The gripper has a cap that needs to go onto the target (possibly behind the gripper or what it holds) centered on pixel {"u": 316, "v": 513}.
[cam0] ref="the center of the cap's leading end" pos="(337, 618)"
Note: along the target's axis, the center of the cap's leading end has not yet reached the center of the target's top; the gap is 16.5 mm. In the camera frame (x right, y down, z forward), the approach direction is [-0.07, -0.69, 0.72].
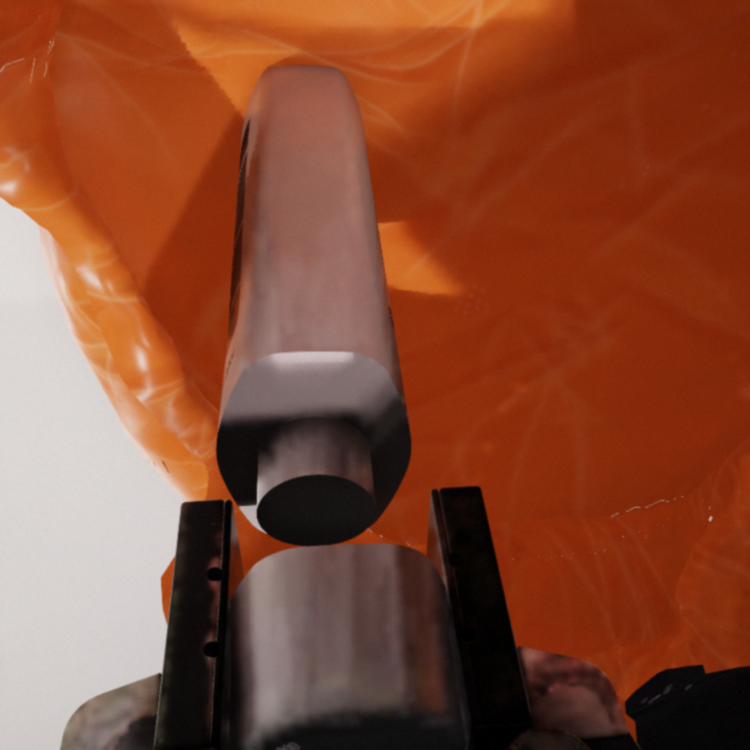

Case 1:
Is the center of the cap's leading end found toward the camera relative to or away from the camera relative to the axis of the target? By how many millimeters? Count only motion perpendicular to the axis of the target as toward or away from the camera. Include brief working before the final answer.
Leading end at (337, 618), target at (316, 513)
Gap along the axis ≈ 16.5 mm
Pushed straight on, it lands at (333, 523)
Its miss has a component of 10.7 px away from the camera
Scale that way ≈ 3.96 px/mm
Offset = 10.7 / 3.96 = 2.7 mm
Answer: 2.7 mm away

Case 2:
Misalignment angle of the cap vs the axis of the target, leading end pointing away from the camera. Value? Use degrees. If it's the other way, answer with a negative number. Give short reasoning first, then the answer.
If it were straight, the cap would be seen about 59° from end-on
It's seen about 67° from end-on
Its back end leans 67 - 59 = 8° away from the camera, so its leading end points toward the camera
Answer: -8

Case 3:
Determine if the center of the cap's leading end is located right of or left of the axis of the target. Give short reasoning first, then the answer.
Leading end at (337, 618), target at (316, 513)
Gap along the axis ≈ 16.5 mm
Pushed straight on, it lands at (333, 523)
Its miss has a component of 16.4 px right
Scale that way ≈ 6.55 px/mm
Offset = 16.4 / 6.55 = 2.5 mm
Answer: Right
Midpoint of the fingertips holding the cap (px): (332, 532)
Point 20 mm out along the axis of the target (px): (320, 632)
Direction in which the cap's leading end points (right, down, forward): [-0.08, -0.79, 0.61]
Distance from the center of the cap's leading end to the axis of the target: 3.7 mm
